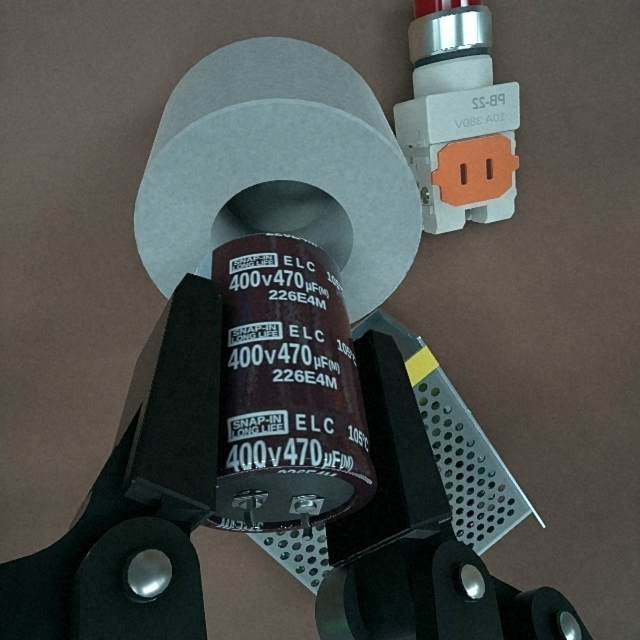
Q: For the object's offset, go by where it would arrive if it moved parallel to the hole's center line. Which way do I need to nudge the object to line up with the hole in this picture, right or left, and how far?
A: Right, 3.8 mm
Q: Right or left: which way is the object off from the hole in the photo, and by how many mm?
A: Left, 3.8 mm
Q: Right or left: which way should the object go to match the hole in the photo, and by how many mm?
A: Right, 3.8 mm
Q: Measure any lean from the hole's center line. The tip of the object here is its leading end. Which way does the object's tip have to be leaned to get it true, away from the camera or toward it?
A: Away
